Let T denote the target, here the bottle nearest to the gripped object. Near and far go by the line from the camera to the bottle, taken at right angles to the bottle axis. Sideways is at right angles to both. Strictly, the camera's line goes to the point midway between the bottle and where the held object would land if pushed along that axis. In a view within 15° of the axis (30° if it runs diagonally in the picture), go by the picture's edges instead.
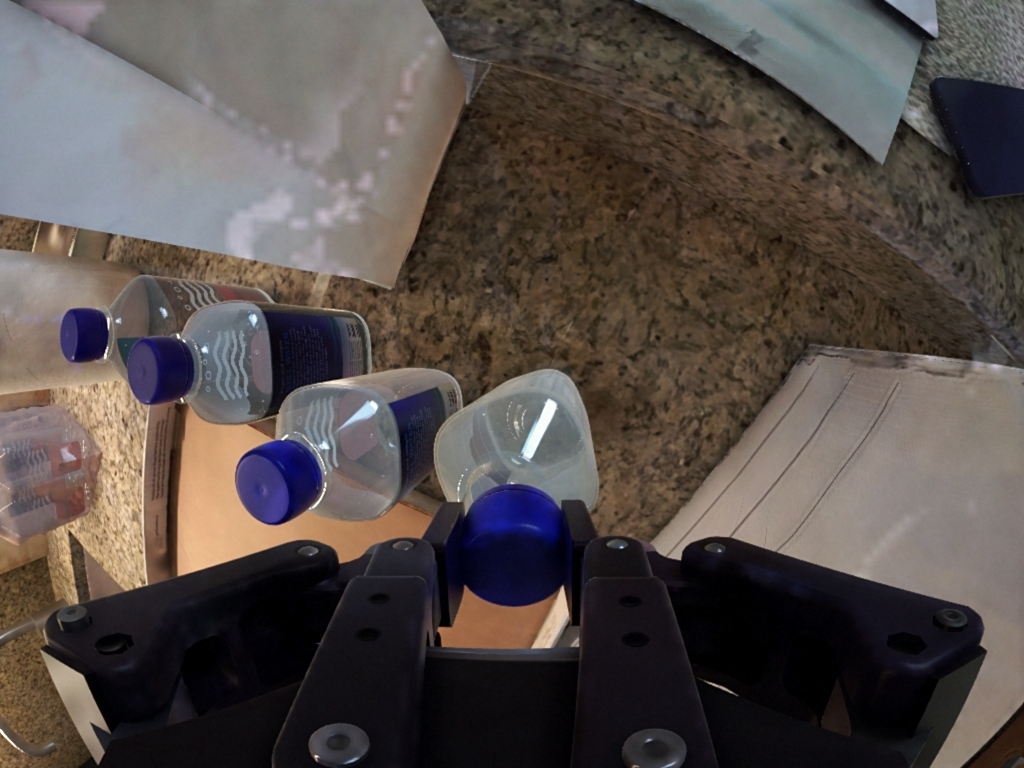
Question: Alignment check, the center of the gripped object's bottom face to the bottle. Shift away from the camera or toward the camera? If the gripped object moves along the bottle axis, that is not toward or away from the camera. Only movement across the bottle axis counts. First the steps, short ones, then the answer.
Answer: Leading end at (514, 523), bottle at (493, 517)
Gap along the axis ≈ 5.1 mm
Pushed straight on, it lands at (516, 516)
Its miss has a component of 9.1 px toward the camera
Scale that way ≈ 2.94 px/mm
Offset = 9.1 / 2.94 = 3.1 mm
Final answer: away
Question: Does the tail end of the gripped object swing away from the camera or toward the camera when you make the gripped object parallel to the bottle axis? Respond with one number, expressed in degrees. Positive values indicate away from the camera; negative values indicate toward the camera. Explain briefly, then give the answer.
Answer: Leading end at (514, 523)
20 mm back along its center line: (513, 567)
If it were straight, that would be at (504, 554)
The difference has a component of 10.1 px away from the camera
At about 3.36 px/mm, that's 10.1 / 3.36 = 3.0 mm
Its tail end leans asin(3.0 / 20) = 9° that way, so its leading end points toward the camera
Final answer: -9
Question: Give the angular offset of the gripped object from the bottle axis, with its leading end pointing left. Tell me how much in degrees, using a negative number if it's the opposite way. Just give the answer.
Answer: 10
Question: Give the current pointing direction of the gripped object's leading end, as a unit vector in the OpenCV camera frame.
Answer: [0.02, -0.30, 0.95]
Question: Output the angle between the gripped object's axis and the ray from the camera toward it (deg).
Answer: 35°
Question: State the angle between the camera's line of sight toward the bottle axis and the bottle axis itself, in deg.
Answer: 25°
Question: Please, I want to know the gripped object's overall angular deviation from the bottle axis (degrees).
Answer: 14°
